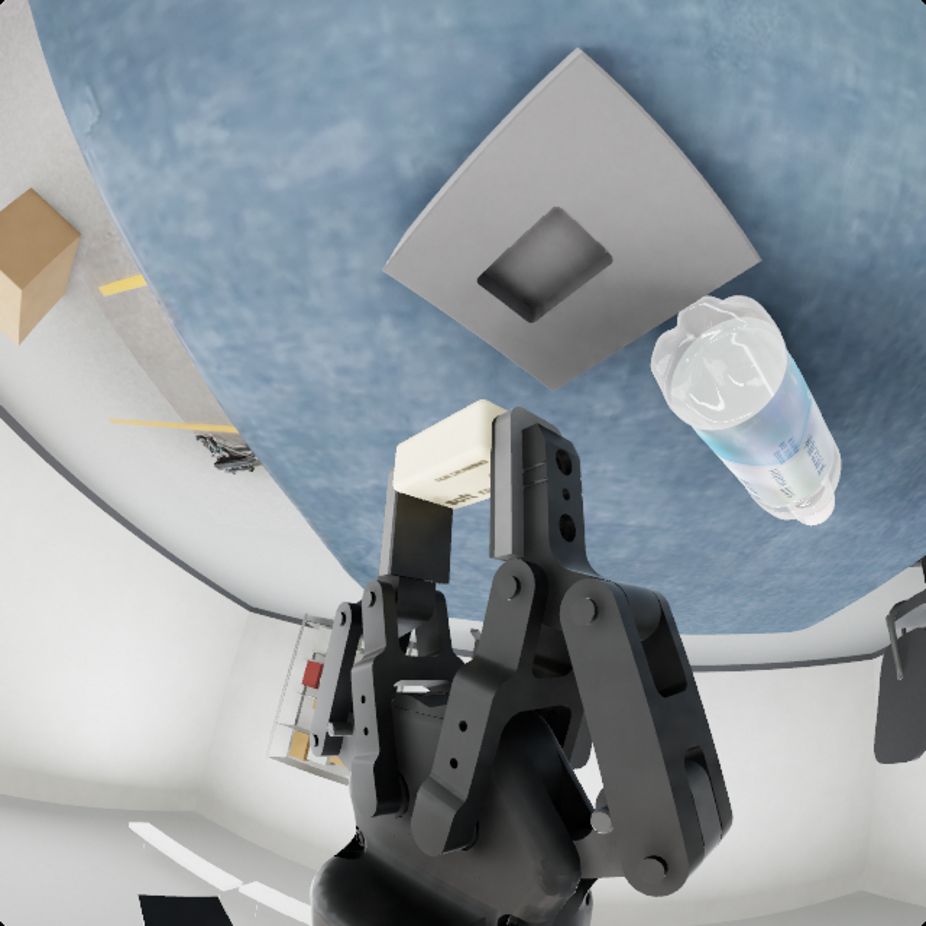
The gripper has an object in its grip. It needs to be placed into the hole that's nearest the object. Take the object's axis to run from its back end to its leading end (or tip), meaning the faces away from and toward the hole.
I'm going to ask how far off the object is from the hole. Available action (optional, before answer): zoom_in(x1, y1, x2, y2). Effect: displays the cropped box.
zoom_in(290, 160, 780, 650)
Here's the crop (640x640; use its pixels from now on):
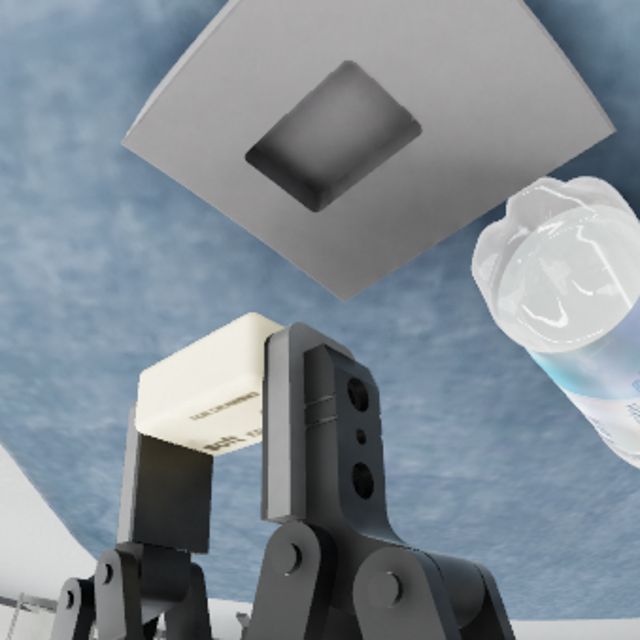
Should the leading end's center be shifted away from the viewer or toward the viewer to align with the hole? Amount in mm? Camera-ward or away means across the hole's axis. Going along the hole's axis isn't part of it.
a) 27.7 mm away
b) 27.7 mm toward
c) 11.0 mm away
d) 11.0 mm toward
b
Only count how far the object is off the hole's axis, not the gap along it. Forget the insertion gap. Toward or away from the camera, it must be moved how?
Toward the camera
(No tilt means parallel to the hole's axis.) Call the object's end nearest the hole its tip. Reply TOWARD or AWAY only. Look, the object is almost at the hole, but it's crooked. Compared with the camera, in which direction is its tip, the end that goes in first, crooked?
TOWARD
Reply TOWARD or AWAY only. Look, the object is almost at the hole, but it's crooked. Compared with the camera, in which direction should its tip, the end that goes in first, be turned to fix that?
AWAY
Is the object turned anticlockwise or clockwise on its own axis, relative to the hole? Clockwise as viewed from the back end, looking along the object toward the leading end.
Clockwise
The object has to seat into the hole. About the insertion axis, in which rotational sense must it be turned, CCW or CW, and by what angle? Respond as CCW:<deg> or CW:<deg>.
CCW:5
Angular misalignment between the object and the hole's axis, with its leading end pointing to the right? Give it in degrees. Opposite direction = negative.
-8
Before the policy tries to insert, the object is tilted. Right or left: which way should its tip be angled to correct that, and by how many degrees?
Right, 8 degrees
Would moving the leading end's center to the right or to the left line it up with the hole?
Right
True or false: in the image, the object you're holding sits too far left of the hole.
True
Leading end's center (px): (233, 360)
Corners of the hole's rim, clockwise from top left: (241, 157), (349, 56), (426, 130), (315, 215)
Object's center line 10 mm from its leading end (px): (231, 401)
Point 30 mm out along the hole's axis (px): (325, 209)
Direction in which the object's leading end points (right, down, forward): [0.04, -0.91, 0.40]
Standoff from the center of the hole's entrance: 54.6 mm
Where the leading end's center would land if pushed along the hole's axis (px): (264, 214)
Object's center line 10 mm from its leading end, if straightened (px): (225, 396)
